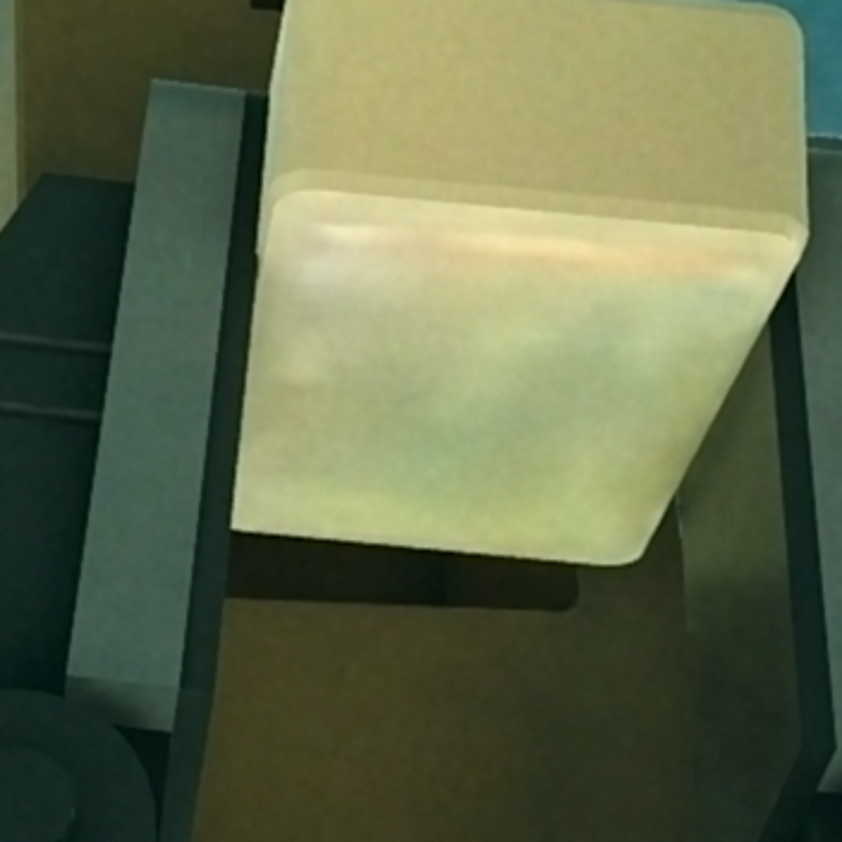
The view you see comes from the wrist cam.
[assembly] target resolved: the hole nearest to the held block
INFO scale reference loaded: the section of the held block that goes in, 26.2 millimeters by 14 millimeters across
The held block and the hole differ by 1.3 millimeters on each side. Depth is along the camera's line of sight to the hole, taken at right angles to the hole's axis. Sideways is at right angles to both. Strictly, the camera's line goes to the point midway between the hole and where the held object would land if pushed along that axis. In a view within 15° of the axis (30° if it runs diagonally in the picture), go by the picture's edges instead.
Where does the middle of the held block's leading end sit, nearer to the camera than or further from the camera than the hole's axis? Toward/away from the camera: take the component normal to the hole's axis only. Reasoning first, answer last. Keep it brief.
Leading end at x=423, y=452, hole at x=367, y=489
Gap along the axis ≈ 19.8 mm
Pushed straight in, it lands at x=334, y=585
Its miss has a component of 98.2 px nearer to the camera
Scale that way ≈ 13.14 px/mm
Offset = 98.2 / 13.14 = 7.5 mm
So: nearer
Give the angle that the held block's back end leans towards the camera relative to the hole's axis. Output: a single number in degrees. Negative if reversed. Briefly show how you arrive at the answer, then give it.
Leading end at x=423, y=452
30 mm back along its center line: x=498, y=213
If it were straight, that would be at x=591, y=199
The difference has a component of 57.9 px nearer to the camera
At about 15.08 px/mm, that's 57.9 / 15.08 = 3.8 mm
Its back end leans asin(3.8 / 30) = 7° that way, so its leading end points further from the camera
So: +7
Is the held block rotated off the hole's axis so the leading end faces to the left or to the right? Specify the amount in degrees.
right, 7°
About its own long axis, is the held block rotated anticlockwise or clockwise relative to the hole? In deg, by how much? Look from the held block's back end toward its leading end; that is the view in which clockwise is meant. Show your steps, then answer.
Across its leading end, its midline runs from x=217, y=428 to x=628, y=475
Matched to the hole, that would run from x=216, y=456 to x=626, y=448
So it's rolled about 8° clockwise
So: clockwise, 8°
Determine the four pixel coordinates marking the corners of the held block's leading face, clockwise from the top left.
x=227, y=326, x=630, y=373, x=626, y=582, x=205, y=535
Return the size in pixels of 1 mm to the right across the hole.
14.9
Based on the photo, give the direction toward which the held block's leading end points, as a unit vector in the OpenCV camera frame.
[-0.10, 0.57, 0.82]
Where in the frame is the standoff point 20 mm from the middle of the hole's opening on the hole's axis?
x=458, y=349
